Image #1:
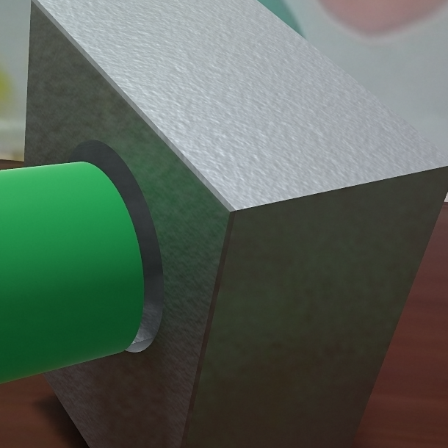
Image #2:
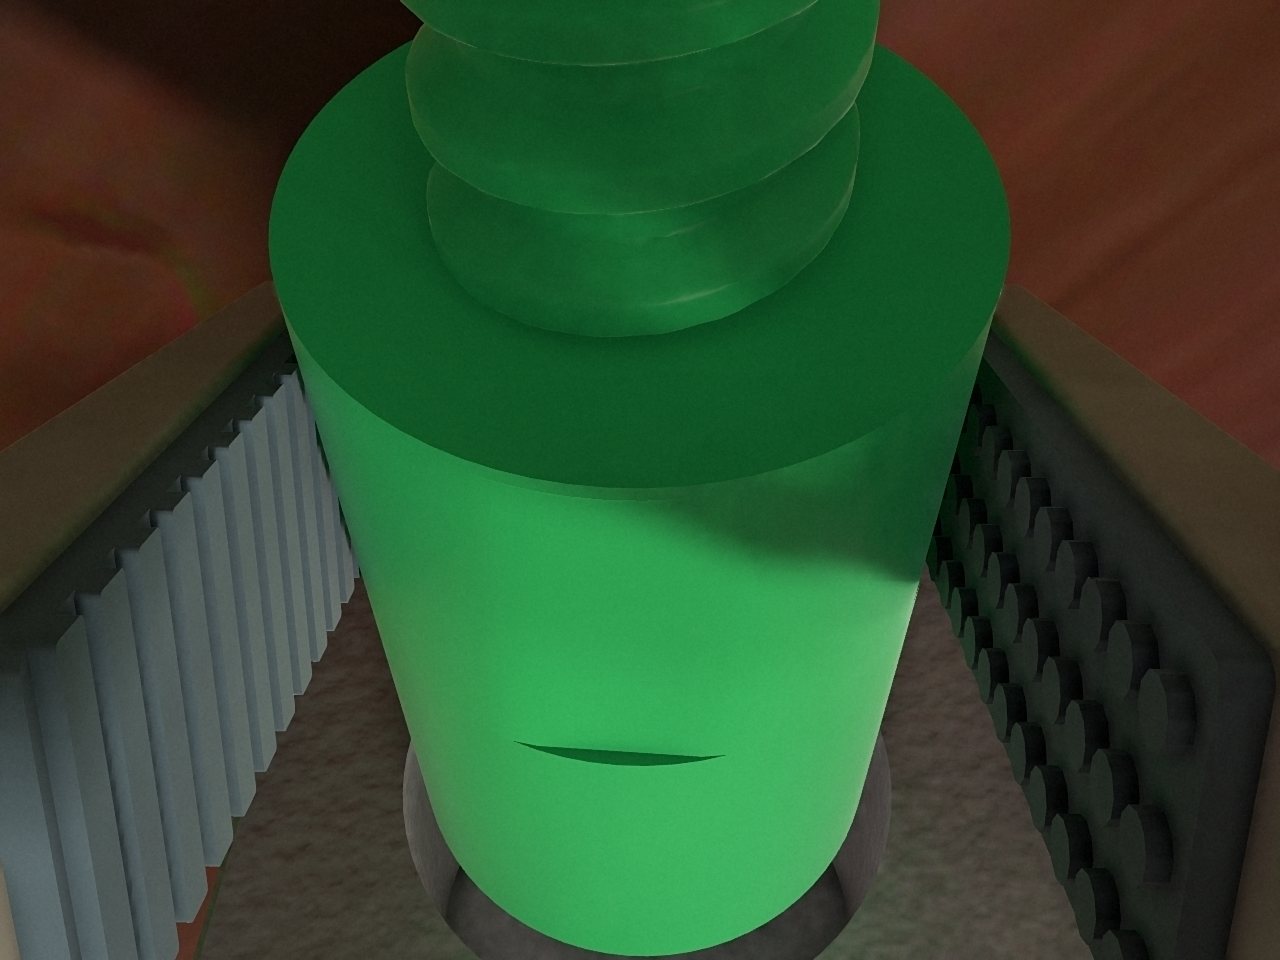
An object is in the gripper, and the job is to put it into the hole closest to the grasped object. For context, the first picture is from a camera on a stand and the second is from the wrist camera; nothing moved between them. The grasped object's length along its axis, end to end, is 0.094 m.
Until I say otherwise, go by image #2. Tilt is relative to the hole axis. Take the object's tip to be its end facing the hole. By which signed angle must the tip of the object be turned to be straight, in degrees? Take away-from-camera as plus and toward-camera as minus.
-3°
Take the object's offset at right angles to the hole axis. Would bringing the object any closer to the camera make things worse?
No
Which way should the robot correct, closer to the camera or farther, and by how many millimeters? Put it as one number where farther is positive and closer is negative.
-1.9 mm
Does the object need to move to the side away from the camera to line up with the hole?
No
